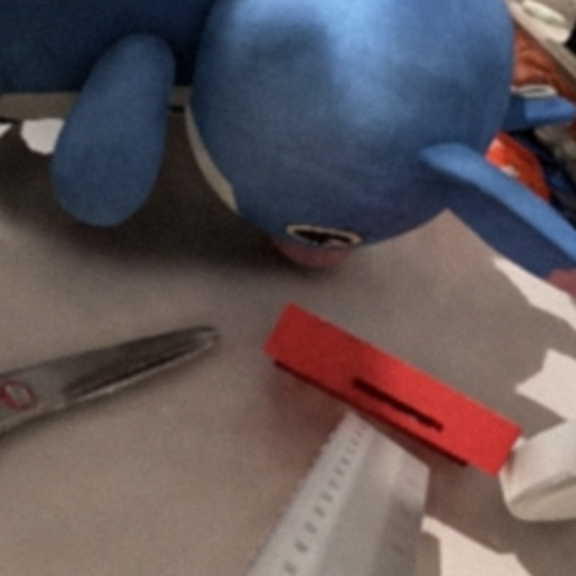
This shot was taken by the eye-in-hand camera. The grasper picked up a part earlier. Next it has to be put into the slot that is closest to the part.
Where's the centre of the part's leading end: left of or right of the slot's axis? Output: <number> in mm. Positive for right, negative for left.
-3
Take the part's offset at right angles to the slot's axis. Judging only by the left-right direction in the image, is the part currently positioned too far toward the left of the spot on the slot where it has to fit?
Yes
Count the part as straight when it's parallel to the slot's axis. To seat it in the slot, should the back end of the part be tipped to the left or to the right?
right
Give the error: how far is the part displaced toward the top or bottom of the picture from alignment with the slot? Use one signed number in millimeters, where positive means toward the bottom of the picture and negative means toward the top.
+12 mm
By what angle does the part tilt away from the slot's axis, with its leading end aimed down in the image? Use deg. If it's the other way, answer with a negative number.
-9
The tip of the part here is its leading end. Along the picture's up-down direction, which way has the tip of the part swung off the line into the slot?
Upward
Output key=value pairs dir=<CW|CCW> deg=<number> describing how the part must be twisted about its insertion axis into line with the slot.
dir=CCW deg=7
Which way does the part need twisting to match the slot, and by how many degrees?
Counterclockwise, 7°
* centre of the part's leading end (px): (387, 441)
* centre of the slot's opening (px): (397, 405)
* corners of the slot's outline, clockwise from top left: (354, 376), (445, 425), (440, 434), (349, 385)
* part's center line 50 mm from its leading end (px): (370, 489)
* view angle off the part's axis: 15°
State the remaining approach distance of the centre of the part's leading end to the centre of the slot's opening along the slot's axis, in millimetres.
Unclear from nearly end-on: roughly 0 to 11 mm. A side view would help.
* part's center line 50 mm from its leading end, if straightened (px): (395, 460)
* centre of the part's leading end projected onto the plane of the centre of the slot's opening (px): (386, 441)
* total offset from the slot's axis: 12 mm
